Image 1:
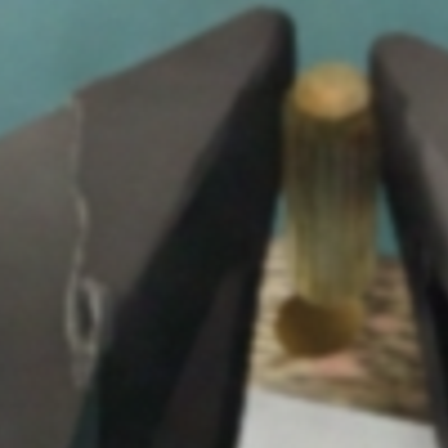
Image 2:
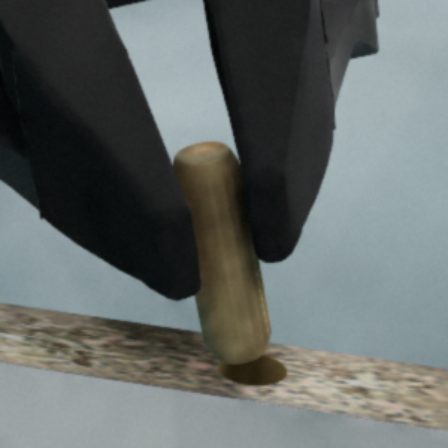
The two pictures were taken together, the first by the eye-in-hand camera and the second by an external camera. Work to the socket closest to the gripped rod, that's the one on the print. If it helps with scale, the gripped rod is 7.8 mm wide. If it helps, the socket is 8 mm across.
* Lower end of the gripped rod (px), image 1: (330, 279)
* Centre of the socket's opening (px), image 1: (318, 321)
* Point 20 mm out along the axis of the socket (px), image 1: (255, 176)
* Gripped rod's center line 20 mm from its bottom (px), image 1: (332, 128)
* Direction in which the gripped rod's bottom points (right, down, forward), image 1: [0.01, 0.74, 0.67]
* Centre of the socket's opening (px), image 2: (252, 370)
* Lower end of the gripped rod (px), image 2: (241, 351)
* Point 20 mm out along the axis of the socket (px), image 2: (267, 208)
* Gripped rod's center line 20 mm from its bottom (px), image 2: (209, 191)
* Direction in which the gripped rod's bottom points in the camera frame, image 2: [0.18, 0.91, 0.37]
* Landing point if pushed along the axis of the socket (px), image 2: (238, 377)
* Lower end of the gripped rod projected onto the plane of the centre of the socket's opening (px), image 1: (339, 301)
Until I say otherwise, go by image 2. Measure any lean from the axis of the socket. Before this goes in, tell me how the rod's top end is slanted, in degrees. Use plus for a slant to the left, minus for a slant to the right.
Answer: +15°
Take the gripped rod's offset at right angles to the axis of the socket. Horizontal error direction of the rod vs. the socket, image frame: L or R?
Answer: L
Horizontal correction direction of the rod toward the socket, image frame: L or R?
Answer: R
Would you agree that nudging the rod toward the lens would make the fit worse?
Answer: Yes
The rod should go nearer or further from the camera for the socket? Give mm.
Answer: Further, 2 mm.
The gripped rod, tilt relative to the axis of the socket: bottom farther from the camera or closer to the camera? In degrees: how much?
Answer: Farther, 3°
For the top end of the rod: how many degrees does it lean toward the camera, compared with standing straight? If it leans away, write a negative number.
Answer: +3°
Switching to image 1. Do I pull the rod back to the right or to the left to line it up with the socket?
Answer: left
